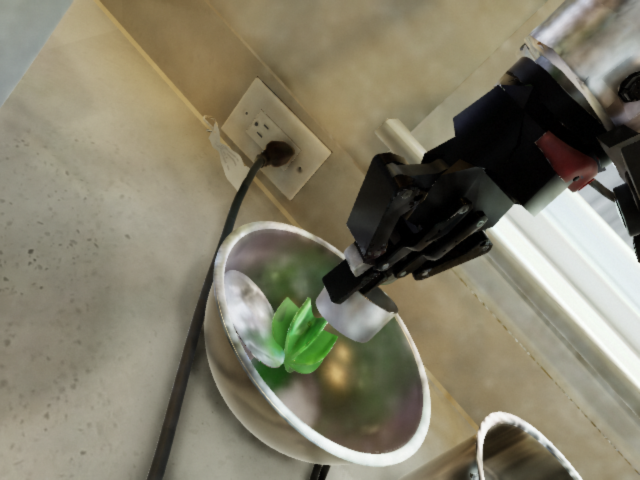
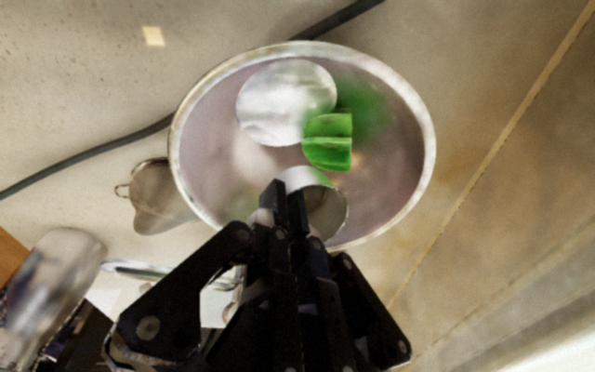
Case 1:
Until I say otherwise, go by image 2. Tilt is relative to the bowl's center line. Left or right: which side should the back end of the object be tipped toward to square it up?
Left

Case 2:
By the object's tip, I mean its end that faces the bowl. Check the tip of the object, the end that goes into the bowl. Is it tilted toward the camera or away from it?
Away from it

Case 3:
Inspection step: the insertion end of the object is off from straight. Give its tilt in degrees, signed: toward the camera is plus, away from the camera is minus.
-10°

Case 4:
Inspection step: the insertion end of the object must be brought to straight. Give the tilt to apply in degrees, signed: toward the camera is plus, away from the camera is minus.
10°

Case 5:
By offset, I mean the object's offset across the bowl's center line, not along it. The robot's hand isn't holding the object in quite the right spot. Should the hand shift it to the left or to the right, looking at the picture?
It should shift it to the right.
